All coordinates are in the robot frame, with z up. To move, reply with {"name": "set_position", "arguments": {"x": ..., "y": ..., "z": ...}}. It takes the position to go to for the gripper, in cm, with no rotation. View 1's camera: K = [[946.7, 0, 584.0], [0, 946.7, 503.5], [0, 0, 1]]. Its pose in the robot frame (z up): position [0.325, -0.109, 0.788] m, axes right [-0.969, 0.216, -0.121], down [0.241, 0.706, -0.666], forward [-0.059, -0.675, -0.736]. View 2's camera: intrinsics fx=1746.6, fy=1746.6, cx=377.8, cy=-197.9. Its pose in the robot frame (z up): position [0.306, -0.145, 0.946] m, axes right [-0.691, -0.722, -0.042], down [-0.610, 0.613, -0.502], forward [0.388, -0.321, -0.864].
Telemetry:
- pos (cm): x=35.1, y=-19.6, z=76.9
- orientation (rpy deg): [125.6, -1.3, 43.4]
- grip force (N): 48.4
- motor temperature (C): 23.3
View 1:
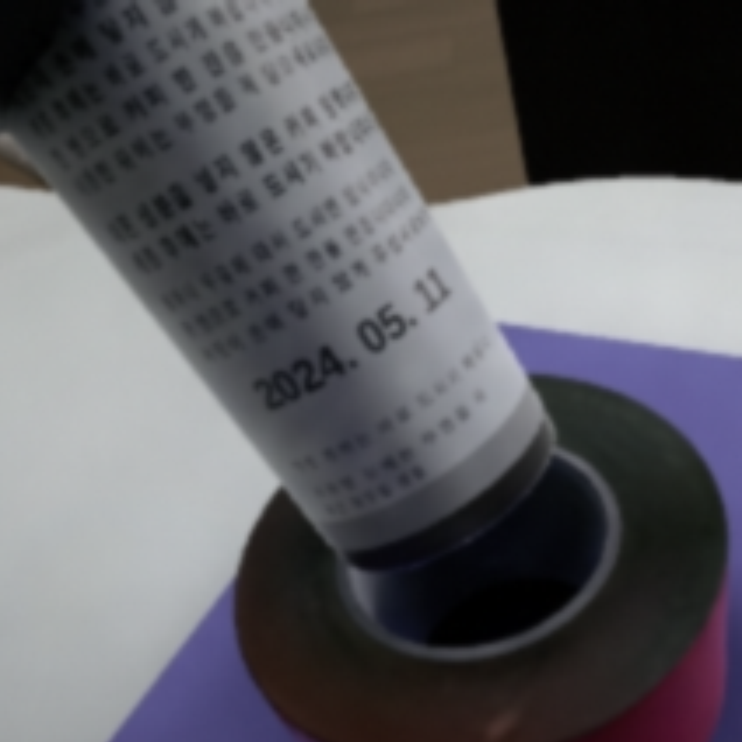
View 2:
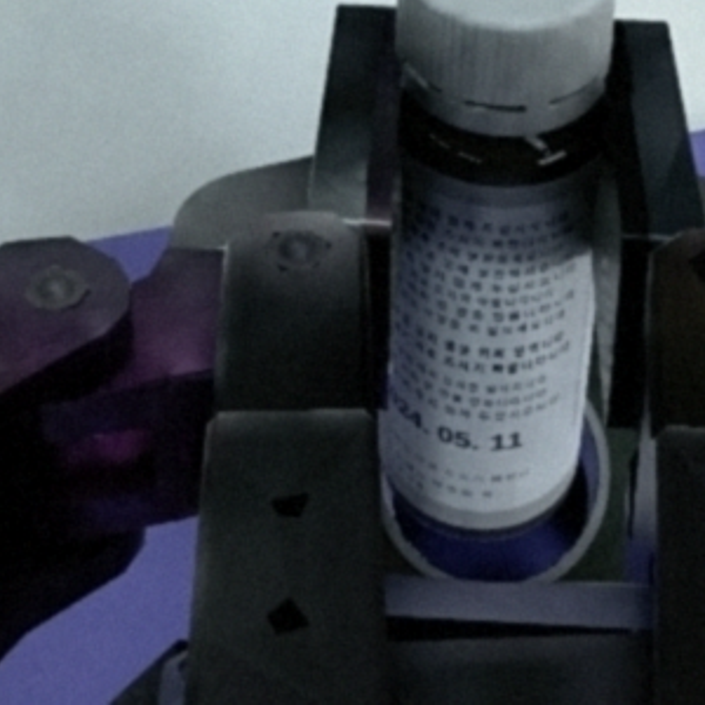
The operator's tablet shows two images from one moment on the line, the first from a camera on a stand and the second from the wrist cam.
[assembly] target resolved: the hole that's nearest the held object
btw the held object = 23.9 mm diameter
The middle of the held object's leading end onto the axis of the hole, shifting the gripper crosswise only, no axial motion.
{"name": "set_position", "arguments": {"x": 35.0, "y": -19.7, "z": 76.9}}
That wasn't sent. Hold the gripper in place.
{"name": "set_position", "arguments": {"x": 35.1, "y": -19.6, "z": 76.9}}
